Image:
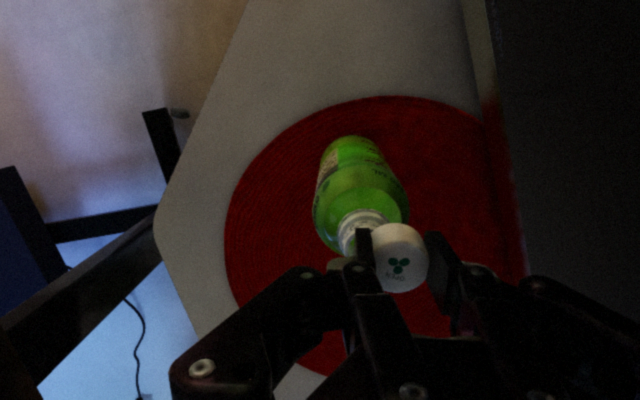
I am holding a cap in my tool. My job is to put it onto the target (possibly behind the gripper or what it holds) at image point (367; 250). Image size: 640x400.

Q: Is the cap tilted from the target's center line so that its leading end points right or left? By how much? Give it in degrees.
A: right, 2.4°

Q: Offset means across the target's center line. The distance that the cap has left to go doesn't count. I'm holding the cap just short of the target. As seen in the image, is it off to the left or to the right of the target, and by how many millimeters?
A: To the right, 13.0 mm

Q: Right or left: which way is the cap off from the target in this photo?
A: It's off to the right.

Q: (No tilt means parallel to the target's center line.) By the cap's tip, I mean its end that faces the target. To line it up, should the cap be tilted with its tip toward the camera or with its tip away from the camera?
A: Tilt it 5.7° with its tip away from the camera.
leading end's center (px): (393, 247)
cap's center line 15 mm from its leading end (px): (397, 265)
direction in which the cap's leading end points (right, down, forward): [0.06, -0.42, 0.91]
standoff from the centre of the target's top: 5.3 mm
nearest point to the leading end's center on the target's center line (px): (368, 255)
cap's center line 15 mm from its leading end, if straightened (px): (398, 262)
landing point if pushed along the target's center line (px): (391, 243)
